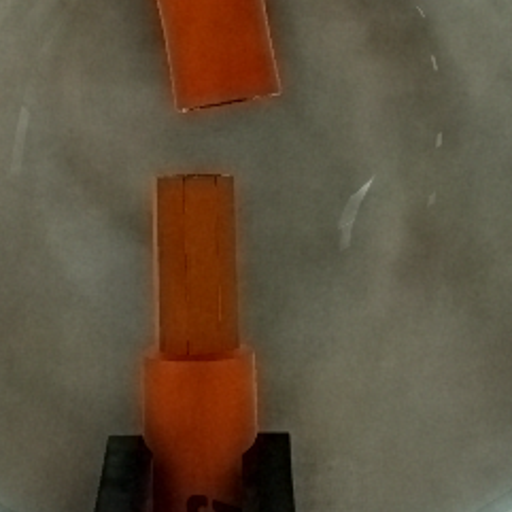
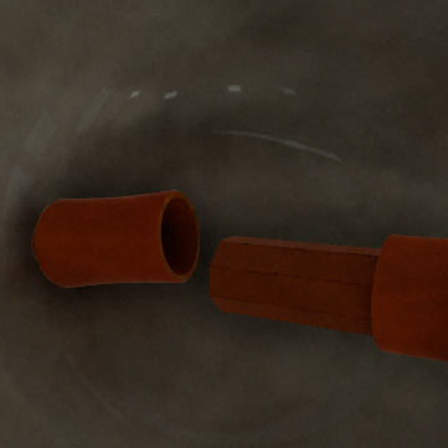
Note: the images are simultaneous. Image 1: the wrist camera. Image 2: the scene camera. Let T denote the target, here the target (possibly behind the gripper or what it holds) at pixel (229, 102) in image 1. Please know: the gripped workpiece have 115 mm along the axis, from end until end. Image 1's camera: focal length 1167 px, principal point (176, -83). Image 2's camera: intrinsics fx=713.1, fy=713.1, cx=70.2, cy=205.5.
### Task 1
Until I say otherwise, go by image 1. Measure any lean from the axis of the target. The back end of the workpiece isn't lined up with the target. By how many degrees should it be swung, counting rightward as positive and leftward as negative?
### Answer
+8°
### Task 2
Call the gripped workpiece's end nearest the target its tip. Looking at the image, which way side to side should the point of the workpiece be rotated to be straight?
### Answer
Left
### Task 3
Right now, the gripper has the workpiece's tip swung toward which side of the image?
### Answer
Right
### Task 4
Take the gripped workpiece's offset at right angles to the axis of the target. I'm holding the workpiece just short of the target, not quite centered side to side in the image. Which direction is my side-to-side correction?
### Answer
Rightward.
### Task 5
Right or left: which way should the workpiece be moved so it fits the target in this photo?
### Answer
right
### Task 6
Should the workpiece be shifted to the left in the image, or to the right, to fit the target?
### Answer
It should be shifted to the right.
